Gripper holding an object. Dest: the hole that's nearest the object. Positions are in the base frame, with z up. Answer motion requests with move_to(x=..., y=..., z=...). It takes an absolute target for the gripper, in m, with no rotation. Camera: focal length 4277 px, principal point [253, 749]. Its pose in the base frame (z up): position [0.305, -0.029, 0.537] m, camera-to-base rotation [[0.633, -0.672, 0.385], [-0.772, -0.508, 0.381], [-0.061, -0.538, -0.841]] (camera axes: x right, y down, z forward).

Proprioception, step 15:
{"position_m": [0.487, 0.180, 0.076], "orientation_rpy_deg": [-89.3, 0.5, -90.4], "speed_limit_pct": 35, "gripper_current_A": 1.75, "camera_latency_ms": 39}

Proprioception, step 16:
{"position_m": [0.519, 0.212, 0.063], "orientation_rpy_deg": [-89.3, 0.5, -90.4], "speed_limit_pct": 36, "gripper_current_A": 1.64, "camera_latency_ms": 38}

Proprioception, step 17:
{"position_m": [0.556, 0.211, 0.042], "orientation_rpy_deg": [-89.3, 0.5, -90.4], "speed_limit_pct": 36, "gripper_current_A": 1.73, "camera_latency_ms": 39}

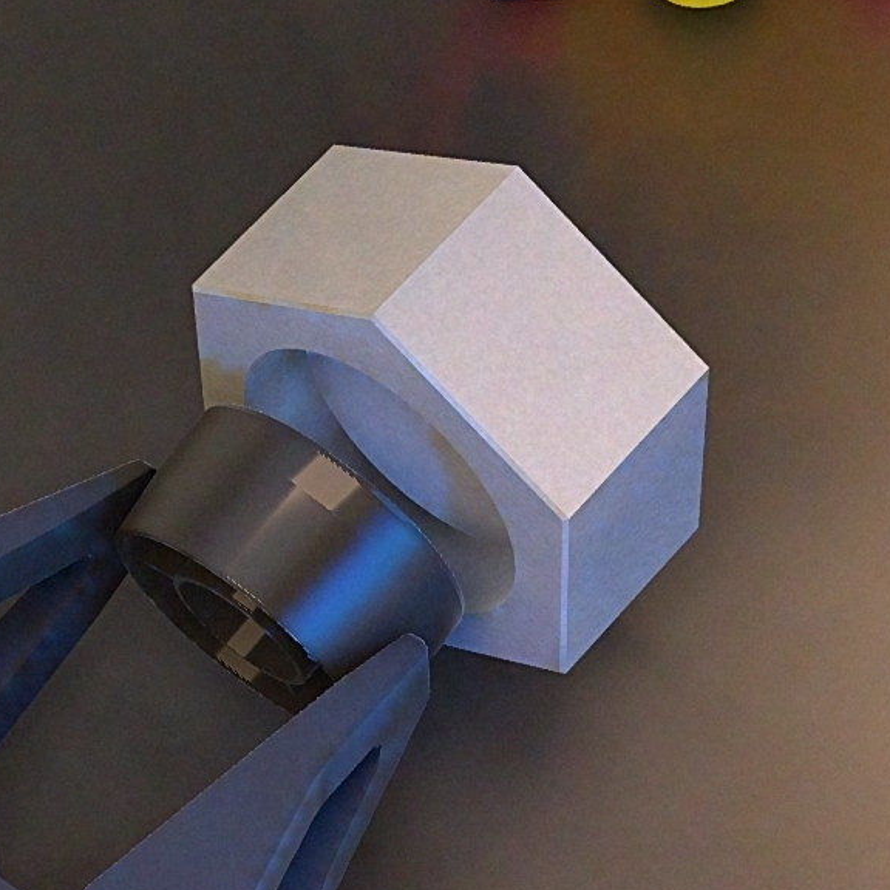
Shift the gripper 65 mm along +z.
move_to(x=0.556, y=0.211, z=0.107)
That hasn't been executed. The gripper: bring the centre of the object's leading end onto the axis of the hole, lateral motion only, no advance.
move_to(x=0.556, y=0.207, z=0.046)
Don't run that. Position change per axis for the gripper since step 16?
[0.037, -0.001, -0.021]
